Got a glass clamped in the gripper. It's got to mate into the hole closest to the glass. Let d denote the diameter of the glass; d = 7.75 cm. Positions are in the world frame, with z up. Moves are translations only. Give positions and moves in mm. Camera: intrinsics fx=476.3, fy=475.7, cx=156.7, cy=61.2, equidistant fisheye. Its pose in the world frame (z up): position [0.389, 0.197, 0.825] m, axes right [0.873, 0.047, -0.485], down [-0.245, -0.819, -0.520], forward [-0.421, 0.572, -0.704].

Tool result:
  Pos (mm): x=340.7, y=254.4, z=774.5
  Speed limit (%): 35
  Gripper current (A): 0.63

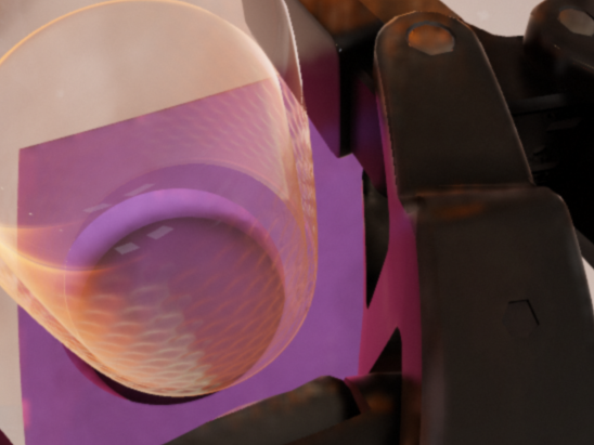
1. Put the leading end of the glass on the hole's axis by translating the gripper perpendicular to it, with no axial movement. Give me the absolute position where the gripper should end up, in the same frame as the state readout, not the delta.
x=331.0, y=254.4, z=777.1
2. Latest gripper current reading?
0.63 A
